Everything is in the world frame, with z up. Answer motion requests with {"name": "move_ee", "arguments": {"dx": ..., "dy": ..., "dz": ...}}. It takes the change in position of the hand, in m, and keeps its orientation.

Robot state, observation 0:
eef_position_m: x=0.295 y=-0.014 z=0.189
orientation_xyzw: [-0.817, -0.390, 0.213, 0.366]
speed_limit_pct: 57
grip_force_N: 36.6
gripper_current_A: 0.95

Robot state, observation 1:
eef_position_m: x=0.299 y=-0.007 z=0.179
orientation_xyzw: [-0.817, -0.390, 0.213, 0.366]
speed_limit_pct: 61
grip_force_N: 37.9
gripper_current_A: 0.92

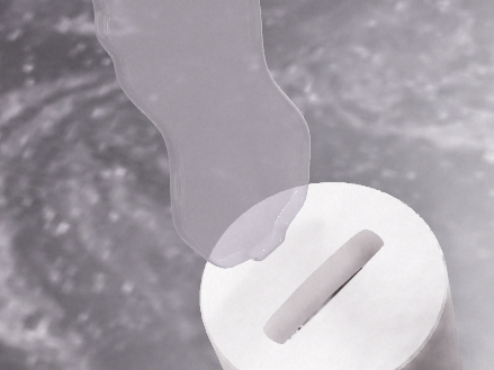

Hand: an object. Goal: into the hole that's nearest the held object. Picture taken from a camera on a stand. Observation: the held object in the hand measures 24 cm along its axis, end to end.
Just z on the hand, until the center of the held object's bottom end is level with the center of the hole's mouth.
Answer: {"name": "move_ee", "arguments": {"dx": 0.000, "dy": 0.000, "dz": -0.001}}
